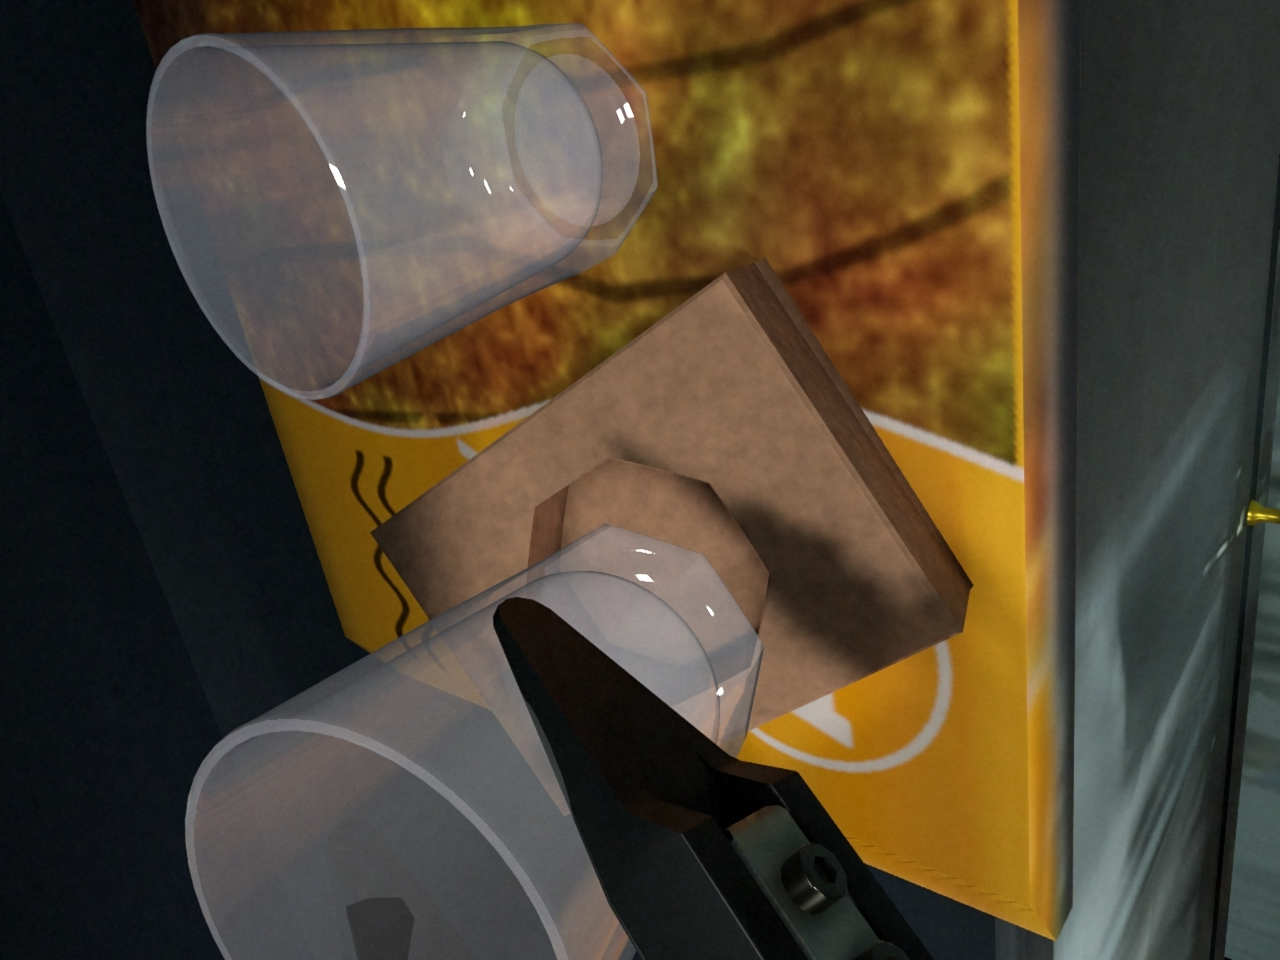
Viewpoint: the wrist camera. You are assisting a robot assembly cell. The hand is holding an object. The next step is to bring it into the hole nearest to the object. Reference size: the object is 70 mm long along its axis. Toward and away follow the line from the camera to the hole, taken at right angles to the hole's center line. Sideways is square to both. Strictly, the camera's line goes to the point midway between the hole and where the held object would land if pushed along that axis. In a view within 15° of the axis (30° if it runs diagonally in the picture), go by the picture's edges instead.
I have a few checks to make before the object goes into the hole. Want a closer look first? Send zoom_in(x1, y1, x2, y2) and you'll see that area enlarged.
zoom_in(290, 260, 990, 960)
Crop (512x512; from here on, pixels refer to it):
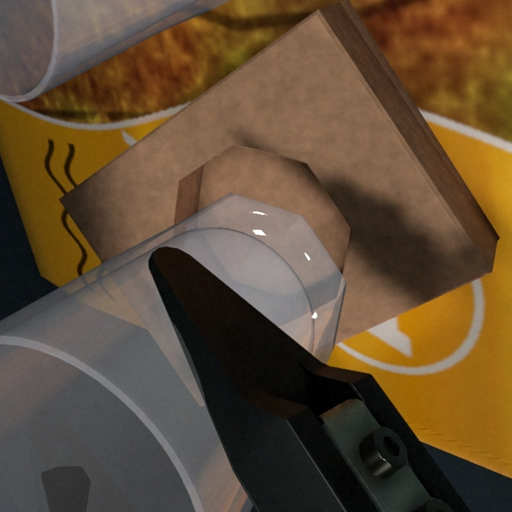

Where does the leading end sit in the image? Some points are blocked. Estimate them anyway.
[259, 279]

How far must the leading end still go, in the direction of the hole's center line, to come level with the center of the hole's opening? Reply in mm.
11.6 mm

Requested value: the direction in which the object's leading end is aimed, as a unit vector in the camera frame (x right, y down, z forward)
[0.42, -0.30, 0.85]

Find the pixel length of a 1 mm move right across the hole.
4.2

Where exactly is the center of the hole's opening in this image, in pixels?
[256, 238]

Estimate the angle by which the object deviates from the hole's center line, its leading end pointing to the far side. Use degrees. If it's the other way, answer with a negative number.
-4

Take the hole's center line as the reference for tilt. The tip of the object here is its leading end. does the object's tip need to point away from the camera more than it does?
yes

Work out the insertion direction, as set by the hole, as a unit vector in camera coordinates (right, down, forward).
[0.36, -0.28, 0.89]

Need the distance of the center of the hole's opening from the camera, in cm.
17.5 cm

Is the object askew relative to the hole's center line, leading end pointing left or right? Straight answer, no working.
right

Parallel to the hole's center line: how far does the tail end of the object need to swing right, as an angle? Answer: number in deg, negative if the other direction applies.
+2

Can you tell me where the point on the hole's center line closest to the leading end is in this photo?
[238, 257]

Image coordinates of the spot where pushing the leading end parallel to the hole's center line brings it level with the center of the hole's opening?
[277, 259]

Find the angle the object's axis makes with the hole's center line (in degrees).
5°

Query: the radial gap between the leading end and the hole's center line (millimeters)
7.0 mm
